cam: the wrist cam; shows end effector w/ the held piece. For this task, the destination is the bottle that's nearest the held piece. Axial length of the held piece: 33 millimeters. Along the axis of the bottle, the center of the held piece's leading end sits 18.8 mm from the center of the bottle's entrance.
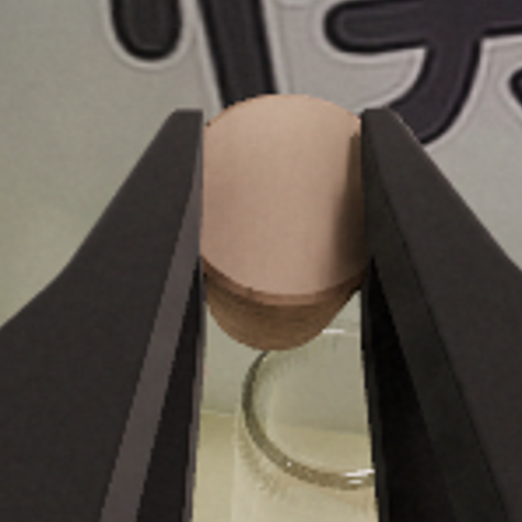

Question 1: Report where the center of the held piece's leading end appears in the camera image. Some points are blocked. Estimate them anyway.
(272, 289)
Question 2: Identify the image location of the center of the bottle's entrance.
(345, 395)
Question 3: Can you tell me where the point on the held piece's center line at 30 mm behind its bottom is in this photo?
(286, 205)
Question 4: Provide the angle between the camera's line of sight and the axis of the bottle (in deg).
31°
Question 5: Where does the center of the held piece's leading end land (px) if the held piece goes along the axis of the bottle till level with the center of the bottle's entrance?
(265, 366)
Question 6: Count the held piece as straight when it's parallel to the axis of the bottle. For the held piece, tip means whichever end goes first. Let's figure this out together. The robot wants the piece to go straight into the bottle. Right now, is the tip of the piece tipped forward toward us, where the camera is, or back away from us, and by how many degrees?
Back away from us, 19 degrees.
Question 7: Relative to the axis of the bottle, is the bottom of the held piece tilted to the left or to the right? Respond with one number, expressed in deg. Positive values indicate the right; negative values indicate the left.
-3
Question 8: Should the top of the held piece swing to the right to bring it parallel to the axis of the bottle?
No
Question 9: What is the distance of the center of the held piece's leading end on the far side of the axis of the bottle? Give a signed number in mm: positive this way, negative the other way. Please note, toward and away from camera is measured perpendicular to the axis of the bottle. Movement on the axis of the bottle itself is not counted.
3.3
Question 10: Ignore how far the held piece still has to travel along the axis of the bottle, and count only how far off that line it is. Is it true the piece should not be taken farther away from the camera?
Yes
